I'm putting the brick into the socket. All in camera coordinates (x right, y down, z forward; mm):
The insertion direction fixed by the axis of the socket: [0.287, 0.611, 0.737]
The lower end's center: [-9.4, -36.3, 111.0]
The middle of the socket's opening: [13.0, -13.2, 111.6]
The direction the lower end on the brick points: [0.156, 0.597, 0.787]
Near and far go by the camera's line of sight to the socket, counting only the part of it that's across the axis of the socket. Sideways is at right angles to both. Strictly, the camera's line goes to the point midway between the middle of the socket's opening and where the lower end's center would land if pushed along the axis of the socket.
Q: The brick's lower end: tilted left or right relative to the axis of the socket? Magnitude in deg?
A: left, 7°

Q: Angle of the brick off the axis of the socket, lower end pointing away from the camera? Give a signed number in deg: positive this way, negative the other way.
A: 4

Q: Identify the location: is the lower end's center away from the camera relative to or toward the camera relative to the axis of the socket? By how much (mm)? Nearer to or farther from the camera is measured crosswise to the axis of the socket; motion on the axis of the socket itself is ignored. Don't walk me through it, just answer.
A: away, 20.5 mm

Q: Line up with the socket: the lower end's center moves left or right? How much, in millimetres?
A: right, 13.2 mm
